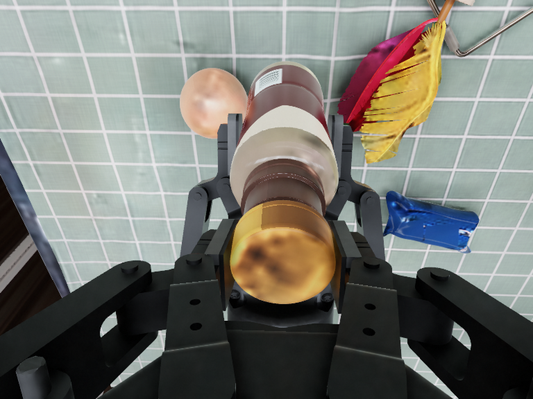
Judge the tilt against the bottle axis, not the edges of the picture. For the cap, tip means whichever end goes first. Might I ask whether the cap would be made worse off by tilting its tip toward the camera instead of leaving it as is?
No
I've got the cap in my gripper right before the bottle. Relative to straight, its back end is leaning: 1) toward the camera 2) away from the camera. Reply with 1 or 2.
1
